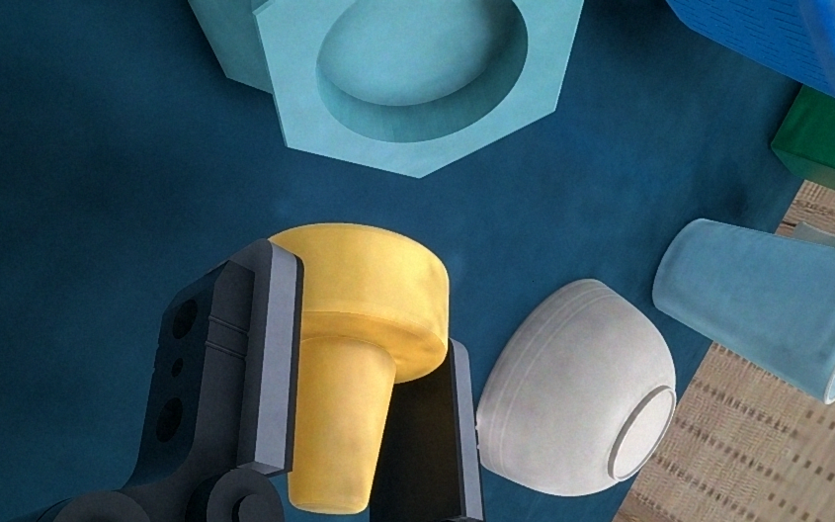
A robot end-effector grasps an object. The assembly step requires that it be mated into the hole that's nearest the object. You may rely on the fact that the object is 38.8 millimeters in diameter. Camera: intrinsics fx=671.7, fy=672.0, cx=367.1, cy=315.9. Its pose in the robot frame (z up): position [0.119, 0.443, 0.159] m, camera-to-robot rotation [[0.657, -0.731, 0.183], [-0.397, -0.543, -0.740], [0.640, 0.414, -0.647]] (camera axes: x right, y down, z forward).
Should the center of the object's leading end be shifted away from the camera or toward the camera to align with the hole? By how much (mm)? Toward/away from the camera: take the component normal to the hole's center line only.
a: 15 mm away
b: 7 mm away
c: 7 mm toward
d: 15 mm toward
d
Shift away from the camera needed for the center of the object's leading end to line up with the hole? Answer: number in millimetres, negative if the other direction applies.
-15
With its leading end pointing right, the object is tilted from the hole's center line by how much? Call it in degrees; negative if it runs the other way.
11.1
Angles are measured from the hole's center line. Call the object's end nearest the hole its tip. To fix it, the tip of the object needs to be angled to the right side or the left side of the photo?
It needs to be angled to the left side.
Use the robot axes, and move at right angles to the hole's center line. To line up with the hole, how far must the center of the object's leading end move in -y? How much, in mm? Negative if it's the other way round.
-9
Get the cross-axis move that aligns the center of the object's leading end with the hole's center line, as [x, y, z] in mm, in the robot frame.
[16.7, 9.0, 17.1]
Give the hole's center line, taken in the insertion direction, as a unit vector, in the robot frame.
[0.65, 0.19, -0.74]
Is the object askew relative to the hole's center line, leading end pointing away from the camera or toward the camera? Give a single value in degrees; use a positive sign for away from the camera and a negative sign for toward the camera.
-1.3
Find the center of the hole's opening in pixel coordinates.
(421, 69)
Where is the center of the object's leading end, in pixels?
(349, 273)
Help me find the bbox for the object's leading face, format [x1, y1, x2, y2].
[250, 218, 448, 314]
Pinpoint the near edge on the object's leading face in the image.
(331, 218)
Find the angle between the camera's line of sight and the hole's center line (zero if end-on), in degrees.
44.0°
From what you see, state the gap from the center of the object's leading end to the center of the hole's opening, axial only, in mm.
34 mm
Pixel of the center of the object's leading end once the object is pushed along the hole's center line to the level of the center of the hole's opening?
(332, 139)
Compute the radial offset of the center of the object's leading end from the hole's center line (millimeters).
26 mm
